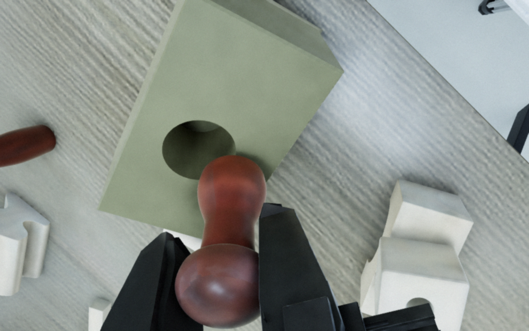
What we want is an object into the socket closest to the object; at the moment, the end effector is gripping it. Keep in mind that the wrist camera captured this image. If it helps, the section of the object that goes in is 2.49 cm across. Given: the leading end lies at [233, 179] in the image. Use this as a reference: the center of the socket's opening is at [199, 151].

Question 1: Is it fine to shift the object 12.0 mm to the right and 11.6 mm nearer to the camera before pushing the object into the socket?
No. That move goes the wrong way. Swing the object's tail end 5° to the right, pivoting on its leading end. Shift the object 12.0 mm to the left and 11.6 mm nearer to the camera. Then slide it straight in.
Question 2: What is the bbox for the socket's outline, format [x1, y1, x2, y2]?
[162, 120, 236, 179]
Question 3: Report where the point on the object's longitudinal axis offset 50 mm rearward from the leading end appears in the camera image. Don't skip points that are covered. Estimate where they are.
[224, 294]
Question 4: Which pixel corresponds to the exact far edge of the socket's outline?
[201, 179]
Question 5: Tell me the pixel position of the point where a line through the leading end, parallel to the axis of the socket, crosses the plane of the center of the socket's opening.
[232, 175]
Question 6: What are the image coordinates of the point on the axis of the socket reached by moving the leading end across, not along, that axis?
[199, 155]
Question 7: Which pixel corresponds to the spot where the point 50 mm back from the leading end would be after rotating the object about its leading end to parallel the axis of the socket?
[241, 294]
